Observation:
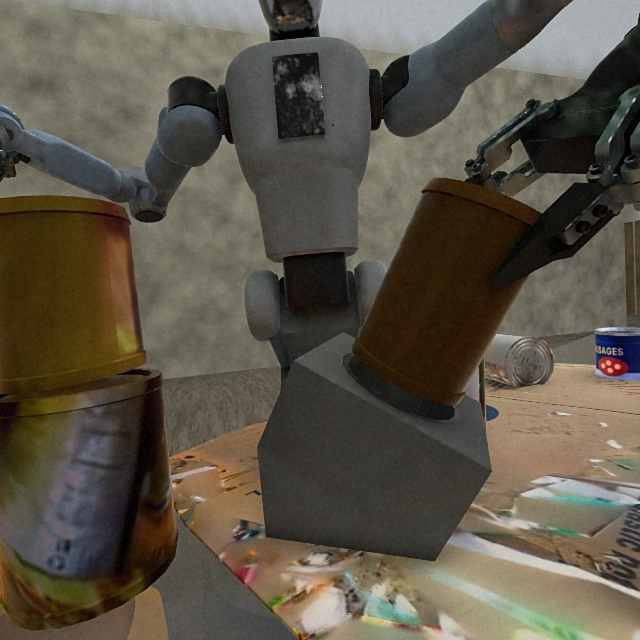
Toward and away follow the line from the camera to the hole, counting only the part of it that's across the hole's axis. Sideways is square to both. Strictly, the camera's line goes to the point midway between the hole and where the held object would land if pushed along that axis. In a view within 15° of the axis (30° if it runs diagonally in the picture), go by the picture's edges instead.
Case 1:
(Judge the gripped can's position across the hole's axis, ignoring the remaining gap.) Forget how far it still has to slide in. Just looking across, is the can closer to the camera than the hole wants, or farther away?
closer
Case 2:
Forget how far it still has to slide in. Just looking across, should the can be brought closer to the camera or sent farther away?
farther away
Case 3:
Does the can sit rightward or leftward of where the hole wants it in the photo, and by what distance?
Leftward, 1.5 mm
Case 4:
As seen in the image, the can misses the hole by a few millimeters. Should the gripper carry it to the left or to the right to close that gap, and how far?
To the right, 1.5 mm
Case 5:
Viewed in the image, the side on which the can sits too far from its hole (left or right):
Left
